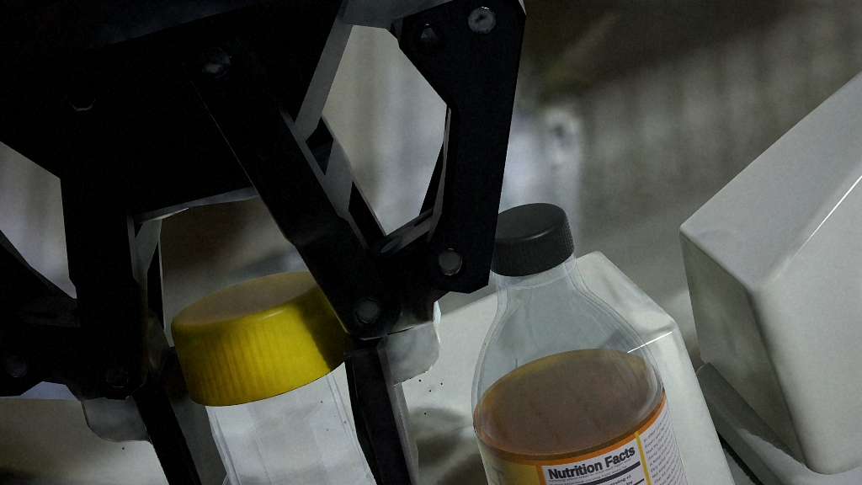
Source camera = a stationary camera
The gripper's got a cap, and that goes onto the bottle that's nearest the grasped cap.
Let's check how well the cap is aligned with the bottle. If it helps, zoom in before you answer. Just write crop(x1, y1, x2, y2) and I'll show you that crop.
crop(150, 255, 380, 485)
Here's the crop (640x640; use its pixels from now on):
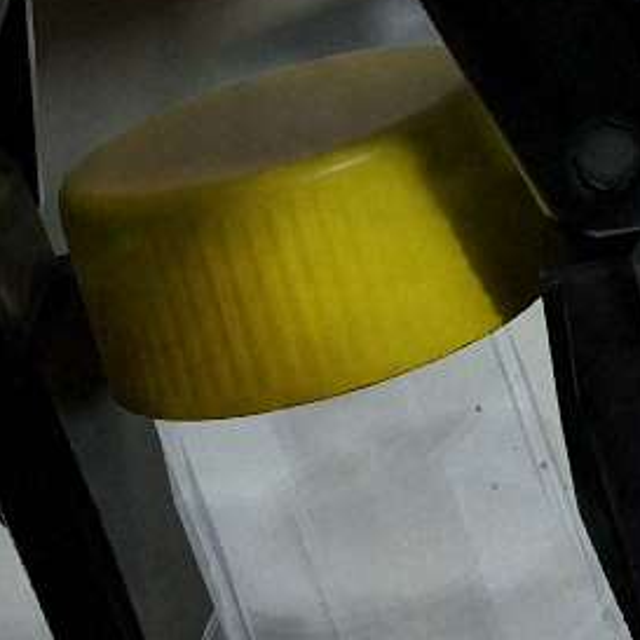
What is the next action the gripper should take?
Swing the cap's upper end 2 degrees left and 10 degrees toward the camera, pivoting on its leading end. Shift the cap 2 mm left and 3 mm toward the camera. Then slide it straight on.
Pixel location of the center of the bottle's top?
[340, 400]
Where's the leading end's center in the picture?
[337, 326]
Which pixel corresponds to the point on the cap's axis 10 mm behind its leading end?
[300, 202]
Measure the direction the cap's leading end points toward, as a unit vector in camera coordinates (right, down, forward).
[0.25, 0.94, 0.22]
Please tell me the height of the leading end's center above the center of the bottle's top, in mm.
4
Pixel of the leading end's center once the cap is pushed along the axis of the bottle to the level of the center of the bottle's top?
[354, 374]
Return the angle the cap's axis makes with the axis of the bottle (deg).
10
